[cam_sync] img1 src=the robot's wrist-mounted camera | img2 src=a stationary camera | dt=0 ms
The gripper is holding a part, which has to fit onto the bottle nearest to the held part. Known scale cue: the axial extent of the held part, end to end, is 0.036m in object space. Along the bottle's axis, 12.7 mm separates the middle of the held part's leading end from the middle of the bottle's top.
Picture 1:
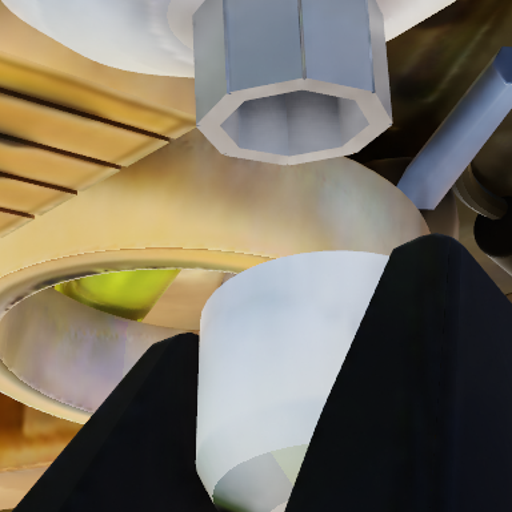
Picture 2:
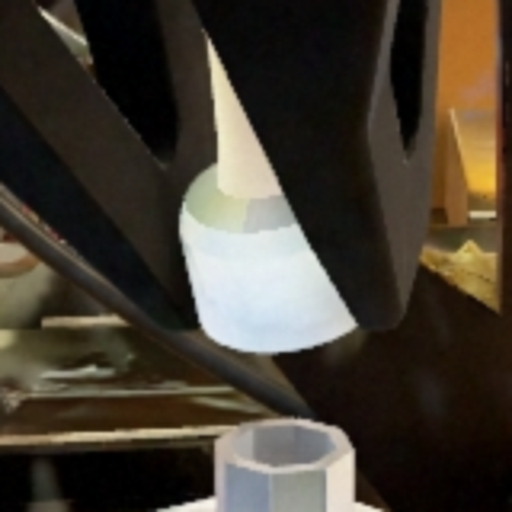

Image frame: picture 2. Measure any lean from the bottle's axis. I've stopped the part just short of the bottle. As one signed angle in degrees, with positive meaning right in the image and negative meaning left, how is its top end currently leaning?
-9.7°
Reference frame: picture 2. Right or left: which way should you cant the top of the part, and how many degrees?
Right, 9.7 degrees
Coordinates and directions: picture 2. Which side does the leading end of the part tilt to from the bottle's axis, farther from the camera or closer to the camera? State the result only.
Farther
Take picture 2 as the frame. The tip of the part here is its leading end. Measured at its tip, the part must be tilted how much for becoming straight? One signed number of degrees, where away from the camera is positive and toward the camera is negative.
-11.1°
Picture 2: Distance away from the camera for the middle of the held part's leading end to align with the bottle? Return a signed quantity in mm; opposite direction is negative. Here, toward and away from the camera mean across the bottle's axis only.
-2.7
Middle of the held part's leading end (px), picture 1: (333, 325)
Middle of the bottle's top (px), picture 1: (294, 125)
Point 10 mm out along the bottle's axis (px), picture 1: (303, 273)
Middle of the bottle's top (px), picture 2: (284, 445)
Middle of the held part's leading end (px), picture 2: (290, 299)
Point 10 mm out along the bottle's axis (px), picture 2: (283, 340)
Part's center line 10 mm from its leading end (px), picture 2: (270, 202)
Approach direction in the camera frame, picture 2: [0.00, 0.92, 0.40]
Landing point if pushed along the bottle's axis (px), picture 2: (291, 432)
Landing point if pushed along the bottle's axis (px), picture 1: (321, 139)
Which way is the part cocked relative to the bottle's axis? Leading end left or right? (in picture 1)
Right
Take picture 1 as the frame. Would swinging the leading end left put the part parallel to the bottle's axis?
Yes
